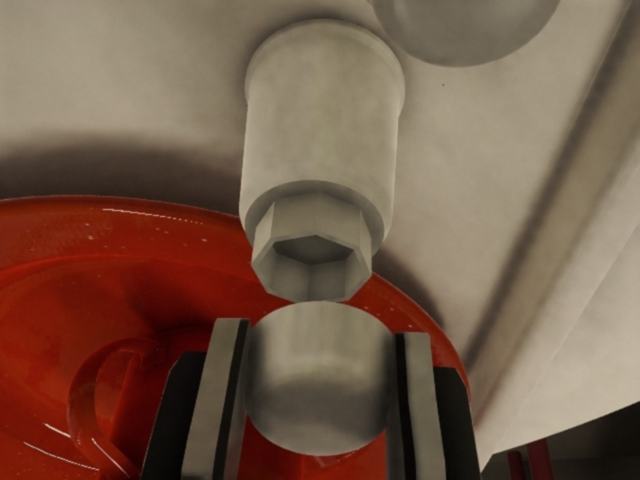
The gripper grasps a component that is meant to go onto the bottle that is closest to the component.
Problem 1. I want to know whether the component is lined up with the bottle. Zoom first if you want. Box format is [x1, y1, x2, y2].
[140, 100, 520, 480]
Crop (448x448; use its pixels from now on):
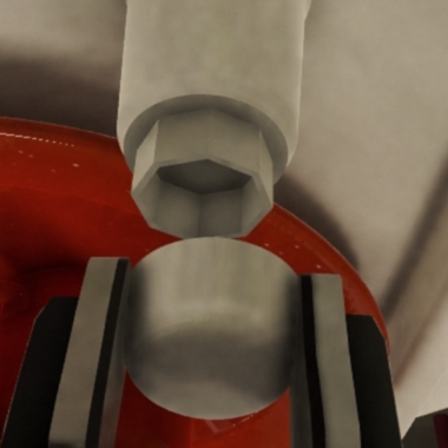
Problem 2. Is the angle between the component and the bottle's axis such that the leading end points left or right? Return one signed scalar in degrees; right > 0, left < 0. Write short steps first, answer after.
Leading end at (214, 302)
10 mm back along its center line: (211, 347)
If it were straight, that would be at (211, 353)
The difference has a component of 0.0 px left
At about 5.94 px/mm, that's 0.0 / 5.94 = 0.0 mm
Its rear end leans asin(0.0 / 10) = 0° that way
Final answer: 0
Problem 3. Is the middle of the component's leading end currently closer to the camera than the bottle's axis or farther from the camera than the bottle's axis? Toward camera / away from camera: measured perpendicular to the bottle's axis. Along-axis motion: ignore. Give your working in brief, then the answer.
Leading end at (214, 302), bottle at (202, 201)
Gap along the axis ≈ 17.8 mm
Pushed straight on, it lands at (218, 223)
Its miss has a component of 20.9 px farther from the camera
Scale that way ≈ 3.32 px/mm
Offset = 20.9 / 3.32 = 6.3 mm
Final answer: Farther
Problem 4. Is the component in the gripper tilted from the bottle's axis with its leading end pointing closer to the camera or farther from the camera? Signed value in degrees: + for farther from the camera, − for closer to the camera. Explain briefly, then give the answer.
If it were straight, the component would be seen about 57° from end-on
It's seen about 49° from end-on
Its rear end leans 57 - 49 = 8° closer to the camera, so its leading end points farther from the camera
Final answer: 8
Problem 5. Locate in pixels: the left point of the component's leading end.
(123, 296)
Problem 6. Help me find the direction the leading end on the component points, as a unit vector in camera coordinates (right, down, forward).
[0.04, -0.63, 0.77]
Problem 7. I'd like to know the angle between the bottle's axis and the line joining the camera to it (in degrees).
51°
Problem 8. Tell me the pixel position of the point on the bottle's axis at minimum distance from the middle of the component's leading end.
(196, 281)
